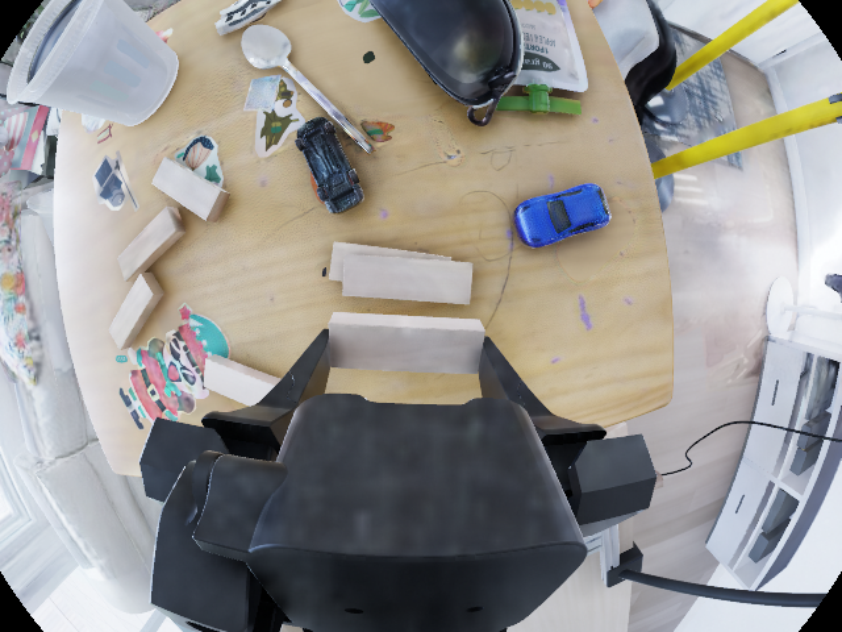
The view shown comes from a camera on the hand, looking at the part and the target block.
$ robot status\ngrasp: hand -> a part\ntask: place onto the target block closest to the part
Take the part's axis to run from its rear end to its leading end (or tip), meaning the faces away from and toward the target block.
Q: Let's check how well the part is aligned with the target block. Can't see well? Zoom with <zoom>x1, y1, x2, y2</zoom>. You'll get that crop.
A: <zoom>270, 160, 500, 390</zoom>
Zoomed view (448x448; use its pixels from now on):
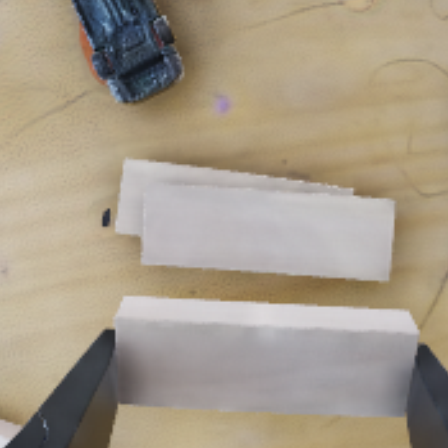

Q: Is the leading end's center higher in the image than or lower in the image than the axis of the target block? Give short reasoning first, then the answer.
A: Leading end at (264, 345), target block at (267, 231)
Gap along the axis ≈ 22.3 mm
Pushed straight on, it lands at (269, 330)
Its miss has a component of 99.3 px toward the bottom of the picture
Scale that way ≈ 3.35 px/mm
Offset = 99.3 / 3.35 = 29.6 mm
=> lower

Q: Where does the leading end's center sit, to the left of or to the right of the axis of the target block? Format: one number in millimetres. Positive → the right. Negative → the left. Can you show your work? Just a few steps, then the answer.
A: Leading end at (264, 345), target block at (267, 231)
Gap along the axis ≈ 22.3 mm
Pushed straight on, it lands at (269, 330)
Its miss has a component of 1.4 px to the right
Scale that way ≈ 3.35 px/mm
Offset = 1.4 / 3.35 = 0.4 mm
=> 0.4

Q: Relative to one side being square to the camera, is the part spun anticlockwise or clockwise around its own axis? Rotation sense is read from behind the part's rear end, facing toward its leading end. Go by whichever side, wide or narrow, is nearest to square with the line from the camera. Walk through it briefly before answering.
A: Across its leading end, its midline runs from (126, 338) to (401, 351)
Square to the camera, that would run from (126, 348) to (402, 341)
So it's rolled about 5° clockwise
=> clockwise

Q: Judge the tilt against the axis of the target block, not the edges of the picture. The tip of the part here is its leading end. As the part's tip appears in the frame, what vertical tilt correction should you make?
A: Tip tilted down

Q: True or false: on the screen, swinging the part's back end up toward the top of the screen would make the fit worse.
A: False
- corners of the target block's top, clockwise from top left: (145, 181), (397, 199), (390, 283), (140, 265)
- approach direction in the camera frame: [0.01, -0.14, 0.99]
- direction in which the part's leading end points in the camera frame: [-0.05, -0.39, 0.92]
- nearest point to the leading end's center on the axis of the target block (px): (262, 234)
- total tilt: 15°
